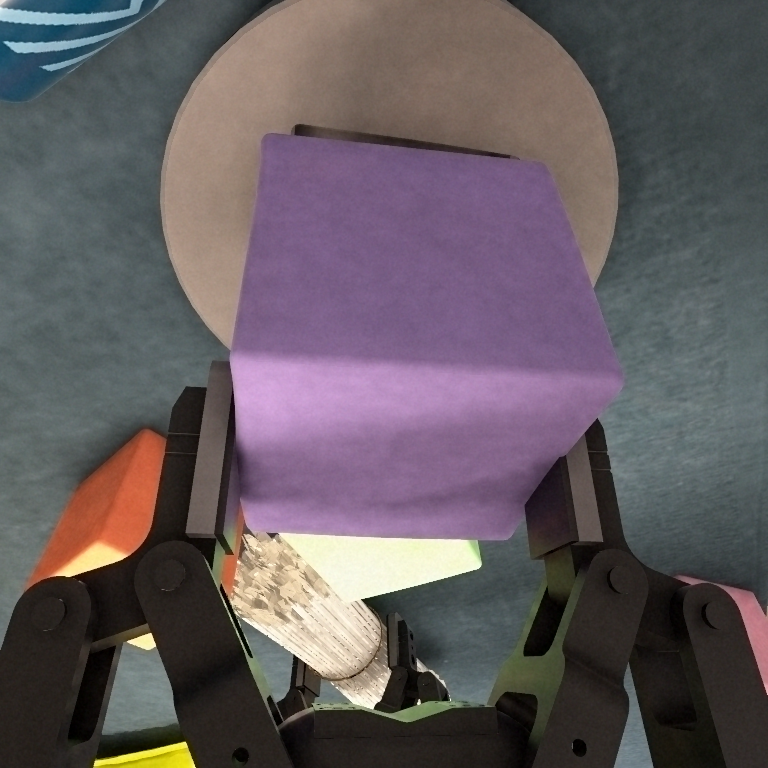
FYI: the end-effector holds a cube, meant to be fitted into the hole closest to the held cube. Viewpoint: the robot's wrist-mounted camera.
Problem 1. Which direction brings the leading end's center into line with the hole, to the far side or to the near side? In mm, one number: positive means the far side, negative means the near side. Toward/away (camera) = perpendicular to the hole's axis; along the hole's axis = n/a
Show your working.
Leading end at (389, 256), hole at (390, 247)
Gap along the axis ≈ 31.8 mm
Pushed straight in, it lands at (386, 210)
Its miss has a component of 36.7 px to the near side
Scale that way ≈ 2.77 px/mm
Offset = 36.7 / 2.77 = 13.2 mm
So: 13.2

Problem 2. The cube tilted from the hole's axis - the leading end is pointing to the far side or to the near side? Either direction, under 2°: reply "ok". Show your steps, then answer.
Leading end at (389, 256)
50 mm back along its center line: (397, 397)
If it were straight, that would be at (395, 365)
The difference has a component of 35.9 px to the far side
At about 3.34 px/mm, that's 35.9 / 3.34 = 10.7 mm
Its rear end leans asin(10.7 / 50) = 12° that way, so its leading end points to the near side
So: near side

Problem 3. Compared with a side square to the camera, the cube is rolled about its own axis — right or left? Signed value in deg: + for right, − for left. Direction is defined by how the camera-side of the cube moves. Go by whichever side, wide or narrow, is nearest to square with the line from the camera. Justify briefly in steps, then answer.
Across its leading end, its midline runs from (266, 246) to (505, 266)
Square to the camera, that would run from (269, 264) to (510, 248)
So it's rolled about 11° right
So: 11

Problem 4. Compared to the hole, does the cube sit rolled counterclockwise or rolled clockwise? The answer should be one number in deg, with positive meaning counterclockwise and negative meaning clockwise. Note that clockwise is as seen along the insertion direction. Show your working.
Across its leading end, its midline runs from (266, 246) to (505, 266)
Matched to the hole, that would run from (266, 244) to (504, 268)
So it's rolled about 1° counterclockwise
So: 1

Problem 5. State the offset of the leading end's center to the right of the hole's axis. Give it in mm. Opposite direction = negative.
-0.5
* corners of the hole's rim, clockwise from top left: (289, 120), (523, 156), (466, 342), (280, 321)
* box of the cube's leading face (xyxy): [262, 128, 548, 343]
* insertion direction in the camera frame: [-0.02, -0.65, 0.76]
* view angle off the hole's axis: 27°
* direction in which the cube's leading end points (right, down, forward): [-0.03, -0.80, 0.60]
